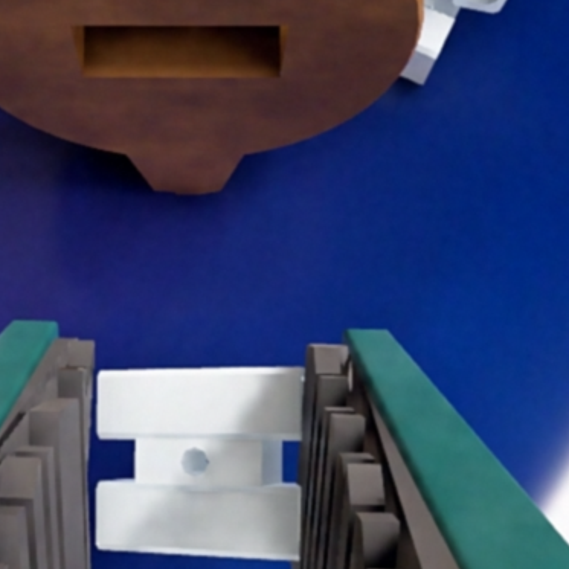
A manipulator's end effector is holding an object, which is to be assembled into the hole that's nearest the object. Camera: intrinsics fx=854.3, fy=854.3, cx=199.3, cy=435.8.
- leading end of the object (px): (208, 371)
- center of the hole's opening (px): (180, 52)
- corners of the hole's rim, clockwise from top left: (69, 25), (288, 25), (280, 77), (83, 77)
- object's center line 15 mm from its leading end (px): (206, 525)
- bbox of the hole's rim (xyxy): [69, 25, 288, 77]
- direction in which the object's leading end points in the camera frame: [0.01, -1.00, 0.00]
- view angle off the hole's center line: 58 deg
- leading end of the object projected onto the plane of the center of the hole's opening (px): (209, 52)
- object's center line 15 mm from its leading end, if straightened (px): (207, 526)

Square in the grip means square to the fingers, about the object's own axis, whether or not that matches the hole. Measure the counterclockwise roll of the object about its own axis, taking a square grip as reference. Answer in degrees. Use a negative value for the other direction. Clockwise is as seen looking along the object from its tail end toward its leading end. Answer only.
20

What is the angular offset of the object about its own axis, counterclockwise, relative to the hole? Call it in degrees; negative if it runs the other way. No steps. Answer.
19

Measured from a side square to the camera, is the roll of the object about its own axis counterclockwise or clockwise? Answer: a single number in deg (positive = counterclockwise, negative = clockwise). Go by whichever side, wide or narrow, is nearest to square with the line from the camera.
19

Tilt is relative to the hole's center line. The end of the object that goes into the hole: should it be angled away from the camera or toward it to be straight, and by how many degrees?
Away from the camera, 8°

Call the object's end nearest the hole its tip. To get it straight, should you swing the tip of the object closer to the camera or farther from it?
farther
